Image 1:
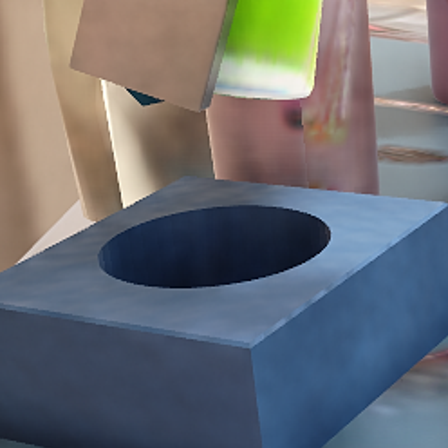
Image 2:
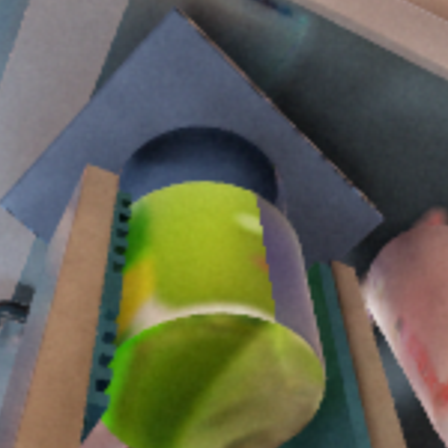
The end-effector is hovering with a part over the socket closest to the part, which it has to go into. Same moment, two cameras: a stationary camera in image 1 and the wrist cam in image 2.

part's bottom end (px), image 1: (199, 75)
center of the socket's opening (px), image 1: (215, 244)
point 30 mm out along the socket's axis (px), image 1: (194, 86)
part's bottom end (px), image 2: (199, 266)
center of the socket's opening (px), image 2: (198, 214)
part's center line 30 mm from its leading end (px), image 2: (209, 380)
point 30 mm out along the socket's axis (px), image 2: (200, 258)
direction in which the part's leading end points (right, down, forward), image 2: [-0.06, -0.59, 0.80]
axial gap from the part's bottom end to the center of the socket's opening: 31.9 mm
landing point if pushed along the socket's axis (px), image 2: (197, 218)
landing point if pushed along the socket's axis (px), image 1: (220, 243)
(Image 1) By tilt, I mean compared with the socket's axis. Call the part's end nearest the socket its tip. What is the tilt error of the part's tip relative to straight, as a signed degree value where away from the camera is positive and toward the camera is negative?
-4.7°
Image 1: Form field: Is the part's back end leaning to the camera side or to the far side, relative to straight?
The back end leans 4.7° to the far side.
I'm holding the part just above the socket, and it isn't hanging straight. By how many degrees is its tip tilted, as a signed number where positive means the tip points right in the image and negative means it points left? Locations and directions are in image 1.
-15.4°
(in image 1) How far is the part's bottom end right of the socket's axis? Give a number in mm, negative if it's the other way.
1.0
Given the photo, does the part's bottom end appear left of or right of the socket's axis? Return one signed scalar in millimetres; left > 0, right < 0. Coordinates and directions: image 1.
-1.0
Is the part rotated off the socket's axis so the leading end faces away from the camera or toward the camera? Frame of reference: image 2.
toward
